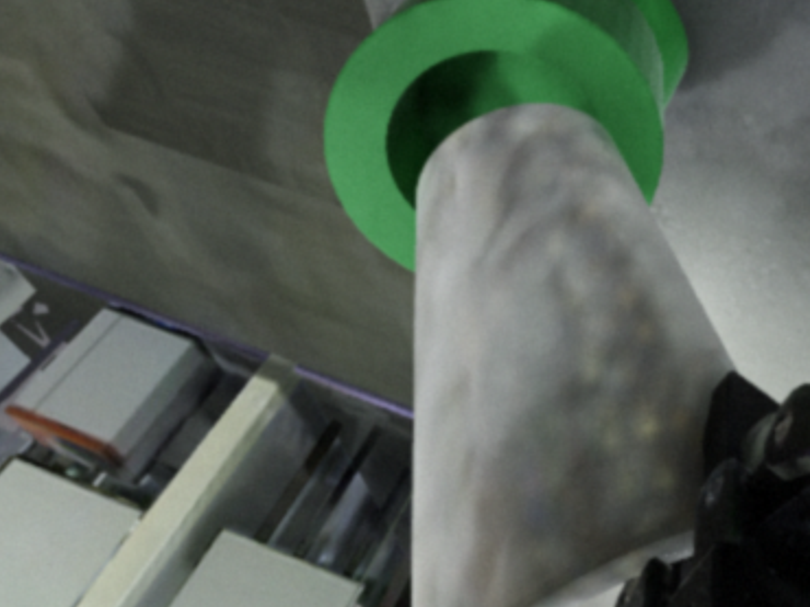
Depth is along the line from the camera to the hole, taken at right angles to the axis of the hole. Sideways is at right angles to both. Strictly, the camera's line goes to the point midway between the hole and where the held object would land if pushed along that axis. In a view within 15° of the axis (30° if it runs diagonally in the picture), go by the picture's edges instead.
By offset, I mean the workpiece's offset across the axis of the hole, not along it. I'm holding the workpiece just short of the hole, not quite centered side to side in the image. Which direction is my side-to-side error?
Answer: Rightward.

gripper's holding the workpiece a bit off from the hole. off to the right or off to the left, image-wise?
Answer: to the right

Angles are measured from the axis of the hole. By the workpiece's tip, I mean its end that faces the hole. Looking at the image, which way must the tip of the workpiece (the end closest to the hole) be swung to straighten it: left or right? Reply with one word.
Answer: right

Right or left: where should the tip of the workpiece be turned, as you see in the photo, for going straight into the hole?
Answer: right

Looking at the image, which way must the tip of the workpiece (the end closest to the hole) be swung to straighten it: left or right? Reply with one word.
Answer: right

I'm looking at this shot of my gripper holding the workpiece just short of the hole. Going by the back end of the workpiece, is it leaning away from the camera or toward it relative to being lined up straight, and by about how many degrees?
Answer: Away from the camera, 8°
